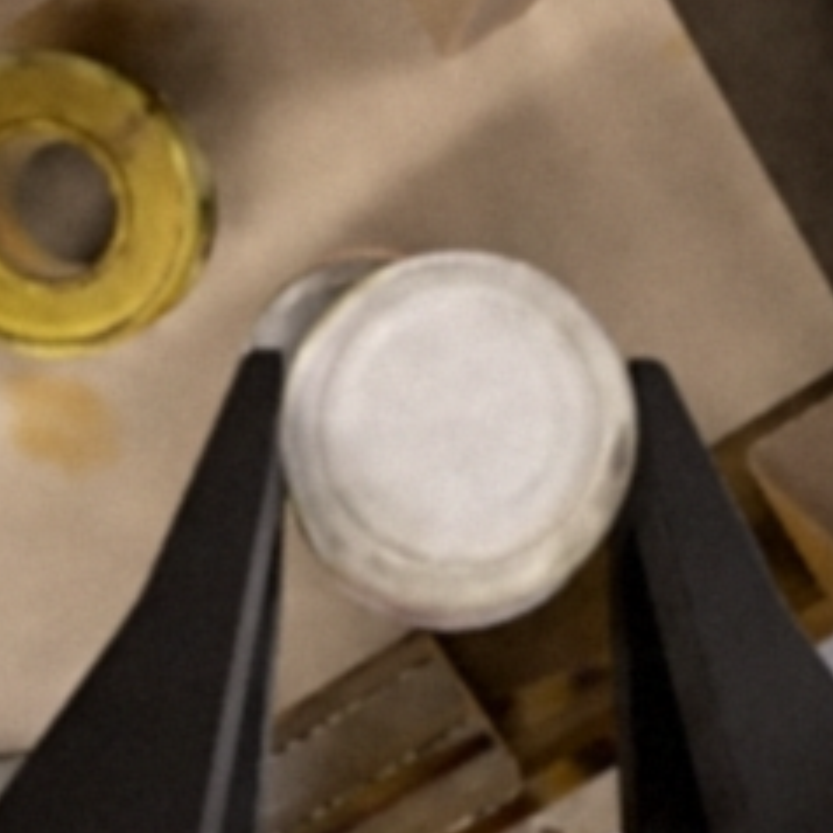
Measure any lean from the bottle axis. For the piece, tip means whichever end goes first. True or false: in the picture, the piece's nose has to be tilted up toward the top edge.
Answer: True
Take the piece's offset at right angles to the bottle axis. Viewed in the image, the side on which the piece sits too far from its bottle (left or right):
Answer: Right
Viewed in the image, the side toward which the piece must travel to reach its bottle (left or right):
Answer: Left
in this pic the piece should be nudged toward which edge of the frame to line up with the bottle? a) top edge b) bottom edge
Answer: a
